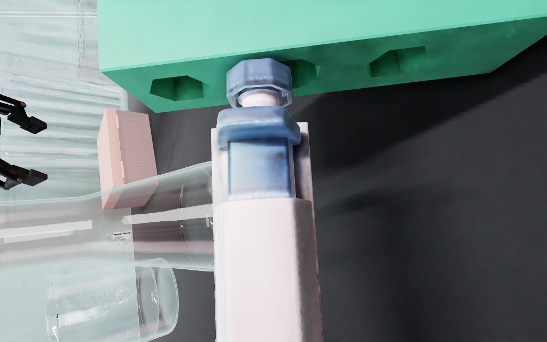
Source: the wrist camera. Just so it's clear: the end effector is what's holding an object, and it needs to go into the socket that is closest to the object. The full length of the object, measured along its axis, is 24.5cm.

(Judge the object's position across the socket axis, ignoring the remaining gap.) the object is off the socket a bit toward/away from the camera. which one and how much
toward, 5.9 mm

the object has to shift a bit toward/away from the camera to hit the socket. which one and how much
away, 5.9 mm

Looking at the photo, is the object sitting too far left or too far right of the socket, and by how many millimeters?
Too far left, 7.8 mm

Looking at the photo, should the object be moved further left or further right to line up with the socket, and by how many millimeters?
Further right, 7.8 mm

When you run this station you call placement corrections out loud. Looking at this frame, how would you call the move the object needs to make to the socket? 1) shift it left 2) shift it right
2

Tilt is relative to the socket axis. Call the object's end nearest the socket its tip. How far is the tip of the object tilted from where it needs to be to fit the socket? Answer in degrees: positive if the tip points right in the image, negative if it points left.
+3°

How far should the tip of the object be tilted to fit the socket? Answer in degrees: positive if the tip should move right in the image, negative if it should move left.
-3°

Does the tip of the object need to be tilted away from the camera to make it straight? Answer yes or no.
no
